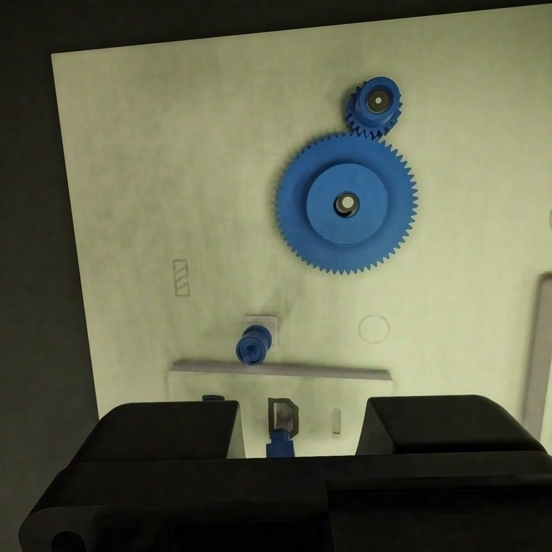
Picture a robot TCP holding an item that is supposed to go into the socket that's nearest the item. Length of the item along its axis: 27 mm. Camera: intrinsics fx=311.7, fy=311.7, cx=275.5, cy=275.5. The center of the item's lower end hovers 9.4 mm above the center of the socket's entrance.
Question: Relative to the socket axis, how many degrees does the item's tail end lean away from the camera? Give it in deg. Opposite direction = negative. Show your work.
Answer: Leading end at (282, 442)
10 mm back along its center line: (283, 459)
If it were straight, that would be at (279, 457)
The difference has a component of 1.8 px away from the camera
At about 1.89 px/mm, that's 1.8 / 1.89 = 1.0 mm
Its tail end leans asin(1.0 / 10) = 6° that way, so its leading end points towards the camera
Answer: 6

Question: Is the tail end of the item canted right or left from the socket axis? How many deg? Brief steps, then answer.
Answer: Leading end at (282, 442)
10 mm back along its center line: (283, 459)
If it were straight, that would be at (279, 457)
The difference has a component of 3.7 px right
At about 2.18 px/mm, that's 3.7 / 2.18 = 1.7 mm
Its tail end leans asin(1.7 / 10) = 10° that way, so its leading end points left
Answer: Right, 10 deg

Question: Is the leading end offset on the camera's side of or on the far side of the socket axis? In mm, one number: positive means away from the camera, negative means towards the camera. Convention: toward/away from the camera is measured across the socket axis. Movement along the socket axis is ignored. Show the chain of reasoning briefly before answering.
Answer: Leading end at (282, 442), socket at (283, 419)
Gap along the axis ≈ 9.4 mm
Pushed straight in, it lands at (284, 429)
Its miss has a component of 9.5 px away from the camera
Scale that way ≈ 1.71 px/mm
Offset = 9.5 / 1.71 = 5.6 mm
Answer: 5.6

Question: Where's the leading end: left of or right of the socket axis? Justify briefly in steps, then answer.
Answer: Leading end at (282, 442), socket at (283, 419)
Gap along the axis ≈ 9.4 mm
Pushed straight in, it lands at (284, 429)
Its miss has a component of 2.1 px right
Scale that way ≈ 1.93 px/mm
Offset = 2.1 / 1.93 = 1.1 mm
Answer: Right
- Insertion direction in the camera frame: [0.13, -0.17, 0.98]
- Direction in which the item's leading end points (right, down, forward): [-0.03, -0.29, 0.96]
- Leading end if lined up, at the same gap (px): (281, 431)
